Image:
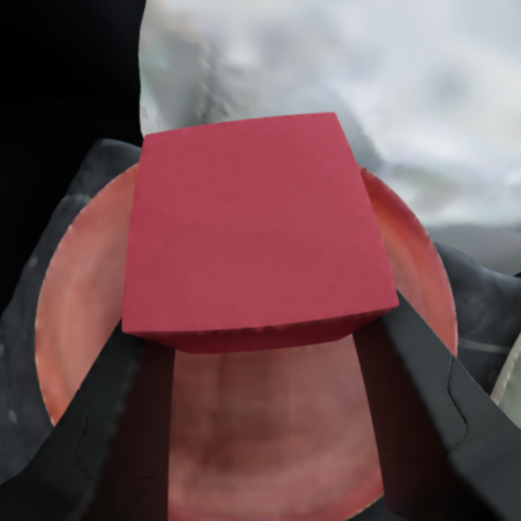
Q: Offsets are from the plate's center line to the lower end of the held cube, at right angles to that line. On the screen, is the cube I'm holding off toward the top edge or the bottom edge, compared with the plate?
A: top
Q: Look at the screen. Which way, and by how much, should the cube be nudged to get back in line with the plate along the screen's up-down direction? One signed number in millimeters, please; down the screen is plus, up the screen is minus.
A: +17.3 mm
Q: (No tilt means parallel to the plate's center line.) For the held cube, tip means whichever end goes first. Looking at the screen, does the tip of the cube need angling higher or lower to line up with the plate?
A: Higher
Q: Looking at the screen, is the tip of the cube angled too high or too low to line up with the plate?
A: Too low
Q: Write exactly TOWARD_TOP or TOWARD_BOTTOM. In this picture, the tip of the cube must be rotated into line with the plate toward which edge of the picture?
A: TOWARD_TOP
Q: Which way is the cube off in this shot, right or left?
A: It's off to the right.
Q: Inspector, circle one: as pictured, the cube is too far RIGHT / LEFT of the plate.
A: Right
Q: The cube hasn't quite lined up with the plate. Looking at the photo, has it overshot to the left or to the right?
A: It has overshot to the right.
